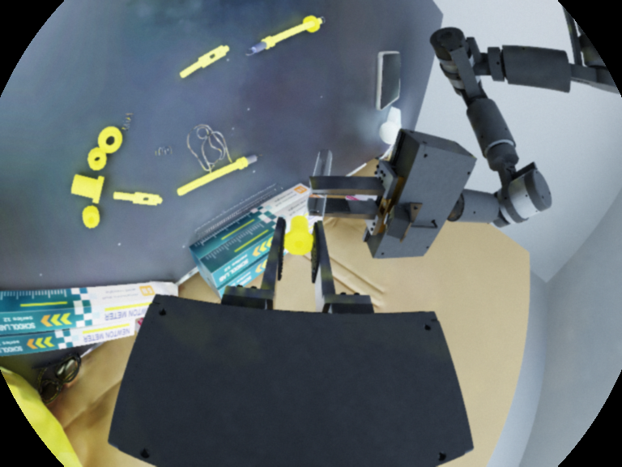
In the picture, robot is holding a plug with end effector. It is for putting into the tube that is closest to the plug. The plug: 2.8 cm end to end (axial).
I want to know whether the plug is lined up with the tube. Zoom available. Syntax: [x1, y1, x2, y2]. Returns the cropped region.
[240, 180, 340, 280]
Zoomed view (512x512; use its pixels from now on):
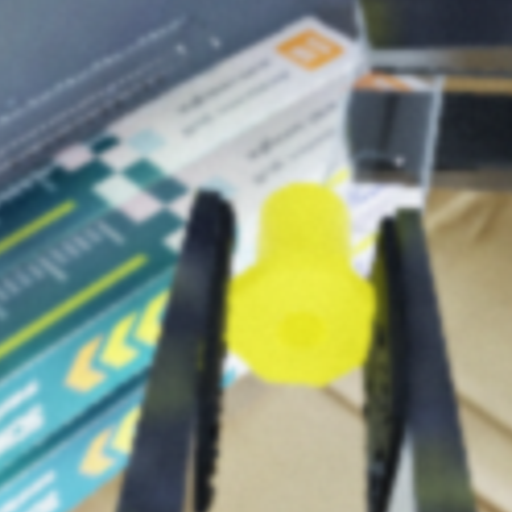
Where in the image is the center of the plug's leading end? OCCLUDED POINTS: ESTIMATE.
(304, 219)
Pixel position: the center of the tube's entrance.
(373, 196)
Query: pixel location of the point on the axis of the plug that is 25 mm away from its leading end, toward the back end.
(301, 316)
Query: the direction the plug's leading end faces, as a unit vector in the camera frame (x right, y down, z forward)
[-0.02, -0.64, 0.77]
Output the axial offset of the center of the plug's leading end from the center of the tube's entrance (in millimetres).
9 mm
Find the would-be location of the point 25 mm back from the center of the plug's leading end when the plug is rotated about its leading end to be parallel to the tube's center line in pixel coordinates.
(278, 322)
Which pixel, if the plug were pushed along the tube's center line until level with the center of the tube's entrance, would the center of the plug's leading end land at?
(313, 185)
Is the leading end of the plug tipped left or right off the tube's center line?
Left
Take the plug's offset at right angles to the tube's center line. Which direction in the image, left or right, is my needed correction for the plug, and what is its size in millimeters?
Right, 11 mm
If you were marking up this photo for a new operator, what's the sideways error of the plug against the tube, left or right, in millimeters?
Left, 11 mm
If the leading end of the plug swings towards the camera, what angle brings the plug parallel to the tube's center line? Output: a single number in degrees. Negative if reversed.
+5
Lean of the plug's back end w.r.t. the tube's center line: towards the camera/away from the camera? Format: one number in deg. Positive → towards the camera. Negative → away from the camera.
+5
